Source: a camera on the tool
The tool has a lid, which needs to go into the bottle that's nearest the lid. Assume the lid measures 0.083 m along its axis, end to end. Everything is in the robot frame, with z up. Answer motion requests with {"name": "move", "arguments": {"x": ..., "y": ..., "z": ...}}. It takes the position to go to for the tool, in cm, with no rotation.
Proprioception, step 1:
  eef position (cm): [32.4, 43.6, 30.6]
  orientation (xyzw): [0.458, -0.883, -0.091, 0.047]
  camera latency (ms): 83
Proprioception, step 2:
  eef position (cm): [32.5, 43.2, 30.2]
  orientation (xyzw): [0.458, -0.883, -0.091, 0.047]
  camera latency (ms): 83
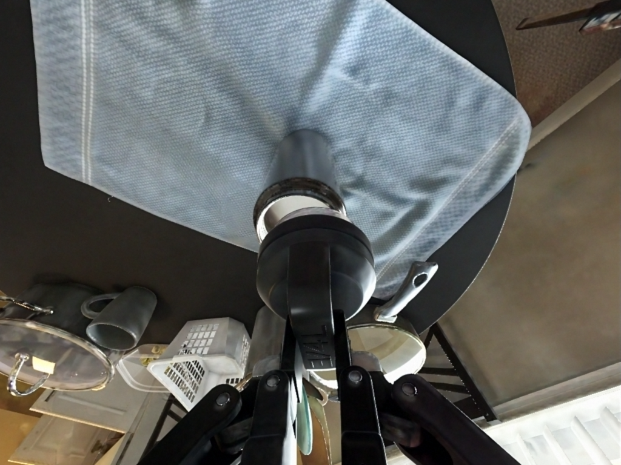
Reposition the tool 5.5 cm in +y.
{"name": "move", "arguments": {"x": 32.5, "y": 48.7, "z": 30.2}}
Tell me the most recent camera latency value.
83 ms
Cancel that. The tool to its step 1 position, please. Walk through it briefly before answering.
Now at [32.5, 43.2, 30.2]
Move by [-0.1, 0.4, 0.4]
x: 32.5 - 0.1 = 32.4
y: 43.2 + 0.4 = 43.6
z: 30.2 + 0.4 = 30.6
=> {"name": "move", "arguments": {"x": 32.4, "y": 43.6, "z": 30.6}}
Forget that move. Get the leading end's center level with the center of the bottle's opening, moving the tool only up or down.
{"name": "move", "arguments": {"x": 32.5, "y": 43.2, "z": 27.8}}
